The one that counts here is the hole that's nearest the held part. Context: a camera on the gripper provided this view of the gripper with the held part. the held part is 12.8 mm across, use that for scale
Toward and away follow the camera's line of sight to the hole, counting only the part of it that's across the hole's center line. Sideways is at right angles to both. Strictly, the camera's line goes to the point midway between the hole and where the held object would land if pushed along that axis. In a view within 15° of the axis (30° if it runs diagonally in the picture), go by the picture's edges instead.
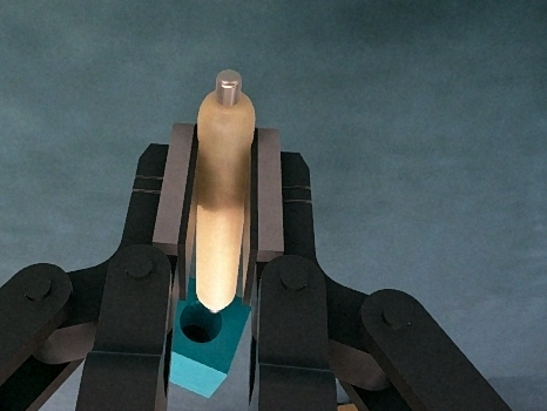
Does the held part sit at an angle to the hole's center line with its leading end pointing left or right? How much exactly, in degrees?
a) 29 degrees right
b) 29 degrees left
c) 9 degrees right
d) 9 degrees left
c
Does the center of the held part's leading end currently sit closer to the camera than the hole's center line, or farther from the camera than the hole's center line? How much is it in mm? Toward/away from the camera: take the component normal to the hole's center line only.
5 mm farther
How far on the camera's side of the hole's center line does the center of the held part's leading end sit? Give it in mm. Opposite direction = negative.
-5
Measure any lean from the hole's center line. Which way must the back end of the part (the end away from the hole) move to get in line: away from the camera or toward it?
Toward it
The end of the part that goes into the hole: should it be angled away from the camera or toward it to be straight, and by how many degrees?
Away from the camera, 11°
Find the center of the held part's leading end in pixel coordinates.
(214, 309)
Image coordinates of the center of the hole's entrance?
(201, 321)
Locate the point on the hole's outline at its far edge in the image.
(209, 302)
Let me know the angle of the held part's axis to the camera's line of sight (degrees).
29
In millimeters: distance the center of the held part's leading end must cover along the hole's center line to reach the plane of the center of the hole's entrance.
2 mm
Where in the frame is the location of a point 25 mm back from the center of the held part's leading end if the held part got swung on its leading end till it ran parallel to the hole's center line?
(224, 286)
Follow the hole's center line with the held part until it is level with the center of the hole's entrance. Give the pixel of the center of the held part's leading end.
(213, 310)
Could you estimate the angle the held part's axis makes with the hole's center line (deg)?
14
